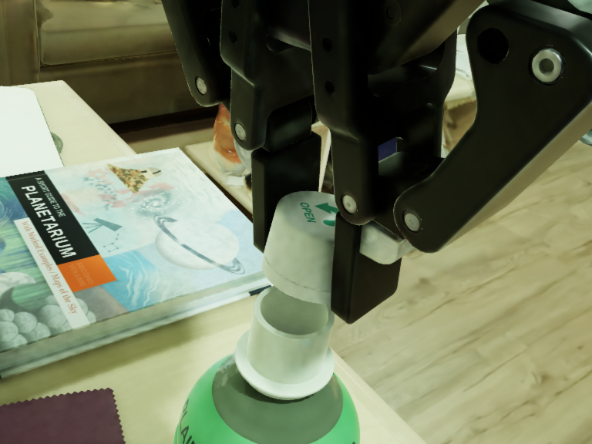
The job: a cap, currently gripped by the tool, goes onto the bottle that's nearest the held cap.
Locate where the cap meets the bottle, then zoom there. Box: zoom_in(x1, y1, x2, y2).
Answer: zoom_in(220, 180, 400, 360)
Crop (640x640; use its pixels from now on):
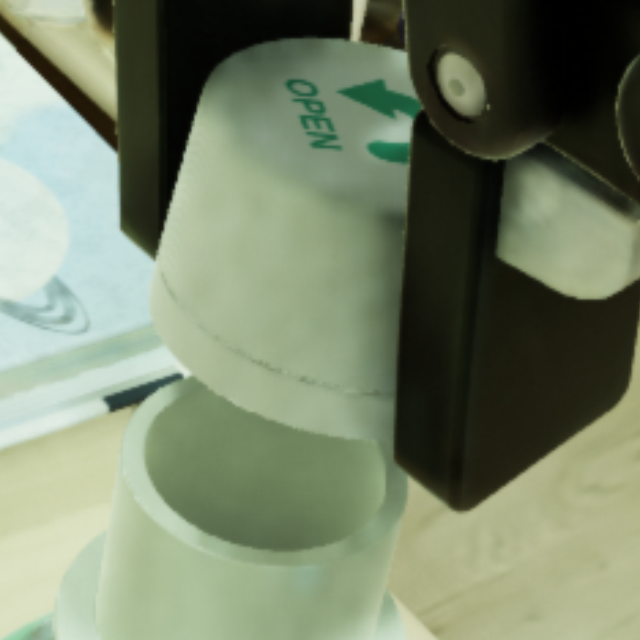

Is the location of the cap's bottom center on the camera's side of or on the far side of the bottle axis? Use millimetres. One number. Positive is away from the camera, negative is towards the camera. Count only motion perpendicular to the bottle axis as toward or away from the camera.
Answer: +5

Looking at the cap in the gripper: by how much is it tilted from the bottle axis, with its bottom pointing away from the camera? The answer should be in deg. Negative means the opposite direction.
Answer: -6

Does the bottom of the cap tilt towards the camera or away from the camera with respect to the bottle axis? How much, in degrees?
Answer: Towards, 6°

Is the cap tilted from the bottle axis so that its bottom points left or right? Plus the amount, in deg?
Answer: Left, 3°
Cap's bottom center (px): [324, 330]
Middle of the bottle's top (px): [265, 461]
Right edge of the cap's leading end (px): [498, 375]
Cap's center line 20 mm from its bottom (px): [380, 128]
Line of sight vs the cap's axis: 58°
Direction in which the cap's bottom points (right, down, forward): [-0.22, 0.86, 0.47]
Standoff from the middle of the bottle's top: 11 mm
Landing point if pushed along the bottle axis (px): [303, 429]
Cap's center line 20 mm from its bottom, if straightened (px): [365, 137]
